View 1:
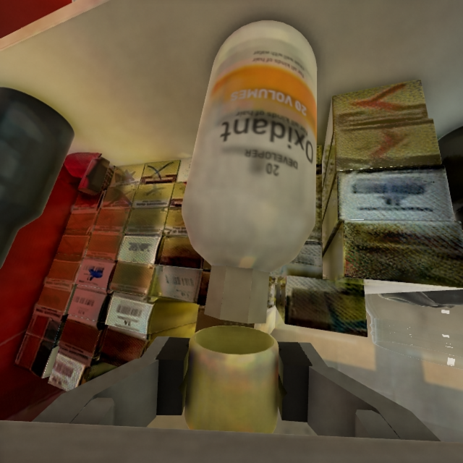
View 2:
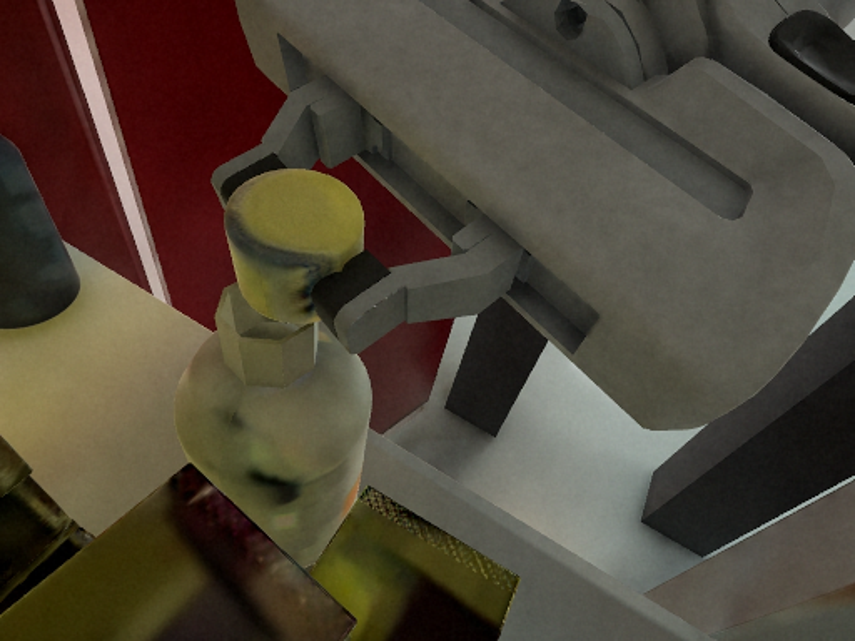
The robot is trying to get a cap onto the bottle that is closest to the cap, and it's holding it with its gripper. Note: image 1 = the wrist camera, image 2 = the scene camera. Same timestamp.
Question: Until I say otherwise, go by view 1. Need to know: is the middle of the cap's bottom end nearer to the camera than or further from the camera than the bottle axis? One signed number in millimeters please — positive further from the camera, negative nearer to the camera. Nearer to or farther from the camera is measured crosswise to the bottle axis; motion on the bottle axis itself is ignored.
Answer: -11
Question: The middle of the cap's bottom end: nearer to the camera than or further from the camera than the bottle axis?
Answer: Nearer
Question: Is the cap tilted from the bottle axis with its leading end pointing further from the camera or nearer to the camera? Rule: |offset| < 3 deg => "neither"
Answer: Nearer
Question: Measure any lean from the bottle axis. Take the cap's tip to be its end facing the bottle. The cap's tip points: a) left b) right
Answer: a
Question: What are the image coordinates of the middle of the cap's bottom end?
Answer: x=233, y=337
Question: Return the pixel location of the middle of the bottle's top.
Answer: x=235, y=316
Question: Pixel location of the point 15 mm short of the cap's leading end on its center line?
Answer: x=232, y=380
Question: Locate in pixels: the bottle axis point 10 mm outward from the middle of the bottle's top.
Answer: x=232, y=341
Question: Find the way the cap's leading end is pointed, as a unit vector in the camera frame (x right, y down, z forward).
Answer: [0.04, -0.98, 0.18]
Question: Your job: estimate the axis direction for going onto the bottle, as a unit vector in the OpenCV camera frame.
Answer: [0.13, -0.95, 0.27]
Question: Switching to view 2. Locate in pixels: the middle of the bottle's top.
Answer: x=268, y=306
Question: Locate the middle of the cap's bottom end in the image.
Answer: x=301, y=276
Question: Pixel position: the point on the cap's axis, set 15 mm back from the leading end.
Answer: x=298, y=240
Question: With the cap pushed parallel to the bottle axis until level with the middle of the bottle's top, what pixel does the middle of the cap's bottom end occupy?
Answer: x=301, y=290
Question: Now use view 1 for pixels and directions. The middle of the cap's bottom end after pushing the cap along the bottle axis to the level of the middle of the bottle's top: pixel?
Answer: x=235, y=320
